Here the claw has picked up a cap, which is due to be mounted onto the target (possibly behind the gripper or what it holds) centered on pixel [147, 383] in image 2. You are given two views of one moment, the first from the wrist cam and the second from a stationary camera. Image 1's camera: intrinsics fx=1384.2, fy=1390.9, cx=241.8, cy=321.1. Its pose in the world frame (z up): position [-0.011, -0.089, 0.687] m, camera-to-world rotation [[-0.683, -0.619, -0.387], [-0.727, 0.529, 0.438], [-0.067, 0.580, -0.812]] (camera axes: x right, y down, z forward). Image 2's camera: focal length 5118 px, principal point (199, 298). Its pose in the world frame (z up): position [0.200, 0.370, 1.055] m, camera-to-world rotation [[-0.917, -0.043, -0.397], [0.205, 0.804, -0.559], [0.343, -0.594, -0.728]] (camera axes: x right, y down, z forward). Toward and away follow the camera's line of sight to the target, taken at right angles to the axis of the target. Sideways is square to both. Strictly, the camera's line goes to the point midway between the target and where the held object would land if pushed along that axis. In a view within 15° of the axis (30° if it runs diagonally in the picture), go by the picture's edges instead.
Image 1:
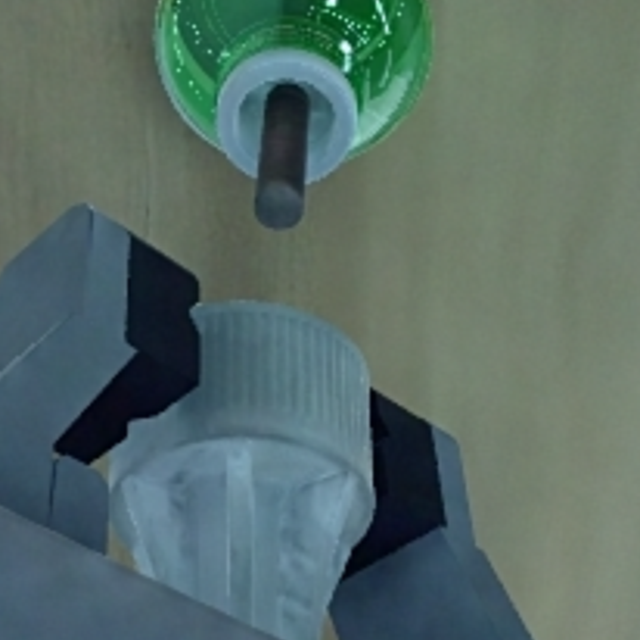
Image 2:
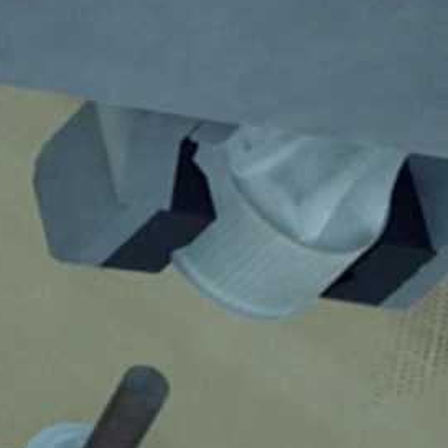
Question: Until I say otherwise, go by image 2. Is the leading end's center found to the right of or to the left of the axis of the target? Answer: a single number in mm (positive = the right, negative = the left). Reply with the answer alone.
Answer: -0.4

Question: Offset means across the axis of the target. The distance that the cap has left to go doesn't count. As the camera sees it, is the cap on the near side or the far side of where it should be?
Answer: the near side

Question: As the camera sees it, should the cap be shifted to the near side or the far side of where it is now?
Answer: the far side

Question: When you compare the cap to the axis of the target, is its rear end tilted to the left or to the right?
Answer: right

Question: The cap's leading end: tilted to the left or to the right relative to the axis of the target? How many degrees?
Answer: left, 13 degrees

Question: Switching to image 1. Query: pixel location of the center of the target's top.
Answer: (278, 209)

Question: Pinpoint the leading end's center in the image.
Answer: (239, 384)

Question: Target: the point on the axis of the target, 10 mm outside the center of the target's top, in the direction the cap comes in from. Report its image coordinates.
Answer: (275, 250)

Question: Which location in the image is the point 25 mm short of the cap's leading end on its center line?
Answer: (242, 579)

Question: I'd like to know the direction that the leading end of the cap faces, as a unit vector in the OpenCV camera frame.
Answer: [-0.01, -0.74, 0.67]

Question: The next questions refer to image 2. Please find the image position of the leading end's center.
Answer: (233, 229)

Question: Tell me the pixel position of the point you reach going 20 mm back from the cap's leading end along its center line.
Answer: (317, 151)

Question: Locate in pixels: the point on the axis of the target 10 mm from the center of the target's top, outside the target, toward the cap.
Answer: (172, 340)

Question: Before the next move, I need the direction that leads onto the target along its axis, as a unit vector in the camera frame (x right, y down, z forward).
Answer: [-0.34, 0.59, 0.73]

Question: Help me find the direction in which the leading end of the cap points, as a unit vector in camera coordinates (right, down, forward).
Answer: [-0.54, 0.50, 0.68]

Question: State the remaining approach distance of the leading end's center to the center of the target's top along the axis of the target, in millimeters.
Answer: 37.8 mm

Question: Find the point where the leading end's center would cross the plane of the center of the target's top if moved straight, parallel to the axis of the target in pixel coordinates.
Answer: (138, 393)

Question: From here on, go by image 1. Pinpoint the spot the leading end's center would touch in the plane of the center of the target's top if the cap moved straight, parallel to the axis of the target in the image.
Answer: (259, 209)

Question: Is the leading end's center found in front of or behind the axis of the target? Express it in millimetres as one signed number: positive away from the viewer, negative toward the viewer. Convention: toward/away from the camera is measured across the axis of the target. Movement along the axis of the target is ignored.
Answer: 0.2

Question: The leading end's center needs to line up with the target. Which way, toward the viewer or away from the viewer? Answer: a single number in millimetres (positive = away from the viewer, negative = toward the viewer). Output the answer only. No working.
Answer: -0.2

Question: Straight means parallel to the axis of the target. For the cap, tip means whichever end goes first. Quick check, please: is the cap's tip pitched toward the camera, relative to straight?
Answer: Yes

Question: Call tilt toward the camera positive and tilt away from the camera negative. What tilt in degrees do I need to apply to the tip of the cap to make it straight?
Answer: -12°
